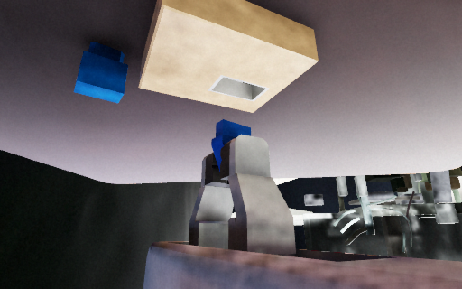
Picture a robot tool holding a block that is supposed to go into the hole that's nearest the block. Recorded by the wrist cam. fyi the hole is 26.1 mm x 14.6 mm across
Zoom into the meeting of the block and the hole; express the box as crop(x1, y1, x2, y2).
crop(180, 50, 300, 170)
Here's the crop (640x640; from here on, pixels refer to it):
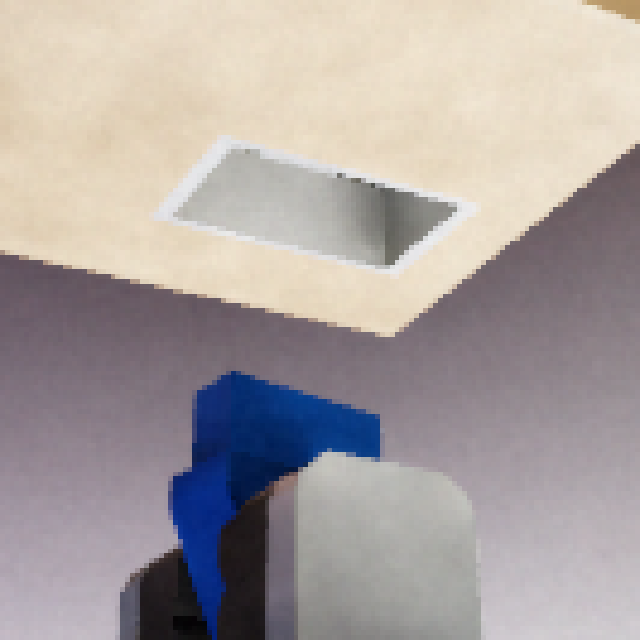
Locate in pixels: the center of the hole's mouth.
(315, 211)
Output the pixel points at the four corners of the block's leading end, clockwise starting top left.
(194, 392), (230, 369), (381, 415), (342, 435)
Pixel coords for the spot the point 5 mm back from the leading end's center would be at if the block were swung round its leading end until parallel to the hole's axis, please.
(290, 452)
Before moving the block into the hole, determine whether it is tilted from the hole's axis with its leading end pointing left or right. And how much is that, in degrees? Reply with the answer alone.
right, 1.2°
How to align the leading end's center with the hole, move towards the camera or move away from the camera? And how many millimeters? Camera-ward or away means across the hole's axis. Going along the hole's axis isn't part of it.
towards, 0.5 mm
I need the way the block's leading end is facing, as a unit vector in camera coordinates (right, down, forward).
[0.01, -0.94, 0.34]
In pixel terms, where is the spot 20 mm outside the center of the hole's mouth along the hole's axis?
(319, 391)
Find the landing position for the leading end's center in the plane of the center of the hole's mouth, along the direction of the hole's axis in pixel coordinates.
(286, 215)
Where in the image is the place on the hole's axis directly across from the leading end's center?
(320, 401)
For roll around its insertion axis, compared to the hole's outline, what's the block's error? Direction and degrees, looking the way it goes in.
Clockwise 8.8°
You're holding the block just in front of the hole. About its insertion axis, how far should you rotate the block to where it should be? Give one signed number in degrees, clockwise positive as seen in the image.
-8.8°
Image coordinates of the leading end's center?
(289, 404)
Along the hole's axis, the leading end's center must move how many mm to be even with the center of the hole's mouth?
21.1 mm
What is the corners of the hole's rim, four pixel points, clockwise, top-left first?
(229, 143), (462, 206), (388, 270), (170, 217)
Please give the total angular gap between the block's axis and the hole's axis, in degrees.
1.3°
